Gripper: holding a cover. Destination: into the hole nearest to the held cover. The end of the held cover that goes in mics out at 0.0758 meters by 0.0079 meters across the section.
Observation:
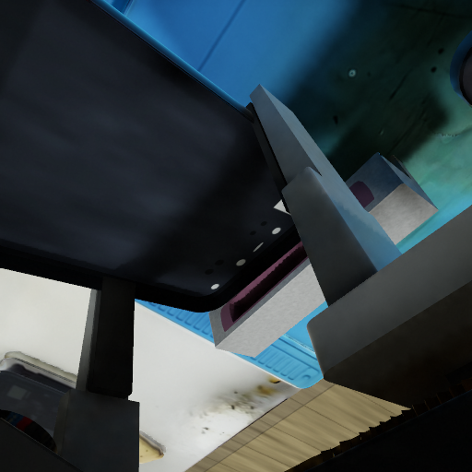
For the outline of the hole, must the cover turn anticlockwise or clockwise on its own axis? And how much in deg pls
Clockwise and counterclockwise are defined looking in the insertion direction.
Anticlockwise, 0.6°
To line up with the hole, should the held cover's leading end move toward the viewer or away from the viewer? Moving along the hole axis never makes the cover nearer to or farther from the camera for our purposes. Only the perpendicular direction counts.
Away
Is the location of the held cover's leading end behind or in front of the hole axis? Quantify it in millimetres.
In front, 13 mm
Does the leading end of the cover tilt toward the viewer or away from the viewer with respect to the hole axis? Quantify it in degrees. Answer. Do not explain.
Away, 7.6°
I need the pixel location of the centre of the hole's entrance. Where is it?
[285, 262]
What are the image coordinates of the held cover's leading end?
[272, 255]
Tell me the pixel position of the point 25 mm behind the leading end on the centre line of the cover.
[226, 236]
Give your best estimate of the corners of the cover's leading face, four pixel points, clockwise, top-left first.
[214, 295], [335, 191], [345, 206], [218, 310]
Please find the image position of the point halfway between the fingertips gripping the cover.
[181, 204]
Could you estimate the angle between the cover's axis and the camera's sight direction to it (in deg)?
42.5°
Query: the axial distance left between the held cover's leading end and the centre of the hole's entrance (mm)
19 mm
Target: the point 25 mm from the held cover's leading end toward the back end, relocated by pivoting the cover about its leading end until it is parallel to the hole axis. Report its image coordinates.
[221, 233]
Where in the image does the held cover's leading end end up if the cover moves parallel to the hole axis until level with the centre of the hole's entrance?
[305, 270]
